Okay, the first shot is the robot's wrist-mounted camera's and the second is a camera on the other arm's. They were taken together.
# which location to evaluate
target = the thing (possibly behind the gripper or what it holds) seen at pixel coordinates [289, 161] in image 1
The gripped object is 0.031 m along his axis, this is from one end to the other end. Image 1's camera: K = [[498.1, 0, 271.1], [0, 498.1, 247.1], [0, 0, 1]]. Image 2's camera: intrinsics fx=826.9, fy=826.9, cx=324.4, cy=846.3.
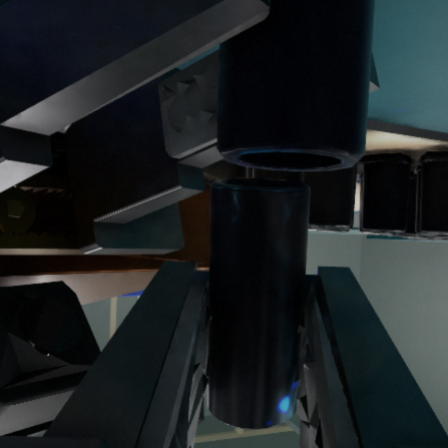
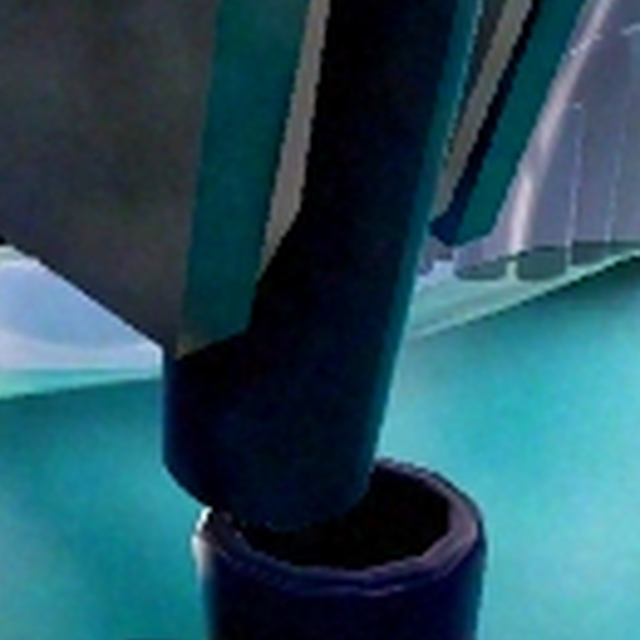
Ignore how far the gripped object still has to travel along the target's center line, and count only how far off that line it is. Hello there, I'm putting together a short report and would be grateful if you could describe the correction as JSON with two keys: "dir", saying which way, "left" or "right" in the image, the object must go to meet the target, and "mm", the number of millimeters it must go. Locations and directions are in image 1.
{"dir": "right", "mm": 4}

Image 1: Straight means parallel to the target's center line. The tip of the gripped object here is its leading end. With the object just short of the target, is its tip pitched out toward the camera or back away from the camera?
Out toward the camera

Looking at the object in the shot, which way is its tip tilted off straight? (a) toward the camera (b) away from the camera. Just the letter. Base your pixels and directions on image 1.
a

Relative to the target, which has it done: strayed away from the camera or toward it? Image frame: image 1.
toward

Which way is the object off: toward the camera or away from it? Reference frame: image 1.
Toward the camera, 3 mm.
